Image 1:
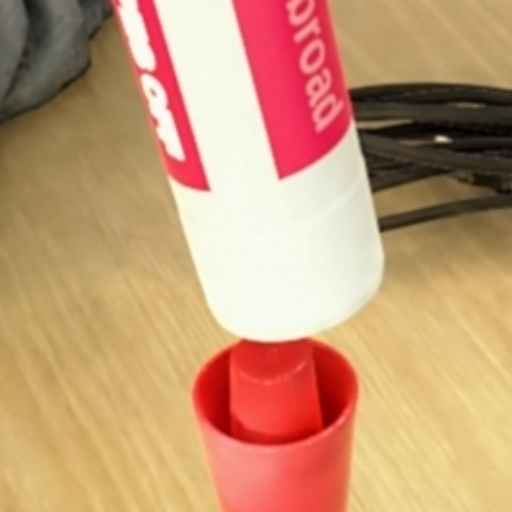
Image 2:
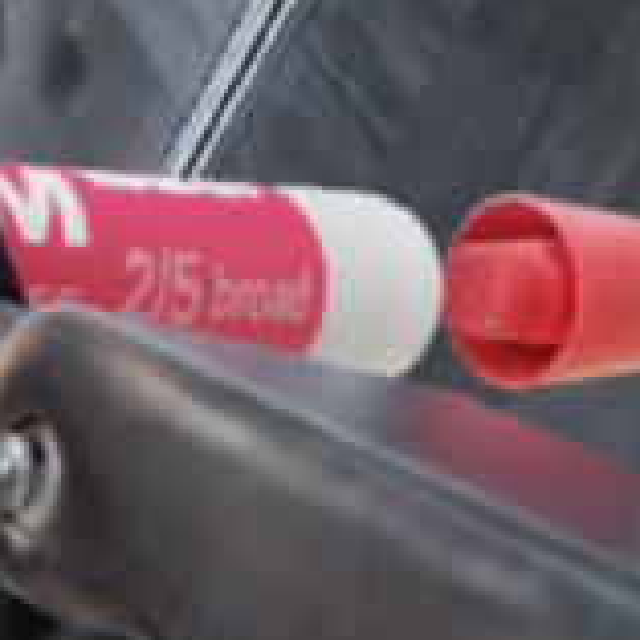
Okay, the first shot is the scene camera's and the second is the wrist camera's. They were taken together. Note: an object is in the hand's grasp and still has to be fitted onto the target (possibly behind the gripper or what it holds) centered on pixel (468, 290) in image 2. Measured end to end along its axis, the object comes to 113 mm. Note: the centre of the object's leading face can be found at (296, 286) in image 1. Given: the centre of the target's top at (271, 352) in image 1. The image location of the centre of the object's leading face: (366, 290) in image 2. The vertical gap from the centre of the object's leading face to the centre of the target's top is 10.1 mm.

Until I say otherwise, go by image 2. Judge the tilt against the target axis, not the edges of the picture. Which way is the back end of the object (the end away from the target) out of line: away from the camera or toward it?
Toward it
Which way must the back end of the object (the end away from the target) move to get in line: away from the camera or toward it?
Away from the camera
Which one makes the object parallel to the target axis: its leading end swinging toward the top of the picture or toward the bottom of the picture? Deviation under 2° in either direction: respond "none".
none
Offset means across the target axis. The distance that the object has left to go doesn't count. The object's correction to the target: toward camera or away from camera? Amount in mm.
Toward camera, 3.4 mm.
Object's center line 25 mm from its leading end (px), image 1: (237, 63)
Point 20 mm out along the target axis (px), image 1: (260, 202)
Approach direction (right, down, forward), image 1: [0.14, 0.64, 0.76]
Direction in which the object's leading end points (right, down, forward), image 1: [0.31, 0.68, 0.66]
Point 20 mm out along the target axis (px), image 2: (309, 284)
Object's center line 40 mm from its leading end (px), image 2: (66, 277)
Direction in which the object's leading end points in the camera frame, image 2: [0.66, 0.04, 0.75]
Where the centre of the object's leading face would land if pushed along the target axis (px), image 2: (444, 293)
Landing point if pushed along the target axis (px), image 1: (300, 358)
